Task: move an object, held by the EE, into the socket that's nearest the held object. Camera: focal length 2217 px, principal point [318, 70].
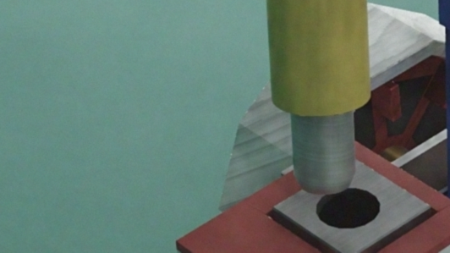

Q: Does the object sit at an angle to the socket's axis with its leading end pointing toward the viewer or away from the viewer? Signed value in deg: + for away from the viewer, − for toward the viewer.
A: -13.7
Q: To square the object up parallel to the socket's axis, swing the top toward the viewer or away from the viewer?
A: Toward
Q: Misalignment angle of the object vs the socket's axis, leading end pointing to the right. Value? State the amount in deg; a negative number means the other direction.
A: -0.8
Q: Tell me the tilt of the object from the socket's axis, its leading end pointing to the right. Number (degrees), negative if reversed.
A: -0.8
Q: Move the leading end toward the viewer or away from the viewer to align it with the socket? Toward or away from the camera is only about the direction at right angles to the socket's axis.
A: Away
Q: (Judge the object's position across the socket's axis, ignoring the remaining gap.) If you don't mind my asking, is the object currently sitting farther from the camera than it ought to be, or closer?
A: closer
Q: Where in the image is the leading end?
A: [325, 183]
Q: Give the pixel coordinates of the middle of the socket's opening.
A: [348, 208]
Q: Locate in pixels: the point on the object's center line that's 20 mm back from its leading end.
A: [321, 101]
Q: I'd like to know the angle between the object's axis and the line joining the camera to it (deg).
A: 65.1°
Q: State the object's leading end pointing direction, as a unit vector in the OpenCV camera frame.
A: [0.04, 0.93, 0.37]
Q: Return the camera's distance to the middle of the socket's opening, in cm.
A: 50.7 cm
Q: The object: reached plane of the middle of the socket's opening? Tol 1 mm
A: No
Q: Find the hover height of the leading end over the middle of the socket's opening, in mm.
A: 9.7 mm
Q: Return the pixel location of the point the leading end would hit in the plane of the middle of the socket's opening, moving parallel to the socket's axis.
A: [327, 217]
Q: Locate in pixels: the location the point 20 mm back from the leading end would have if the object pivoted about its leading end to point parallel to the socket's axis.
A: [320, 112]
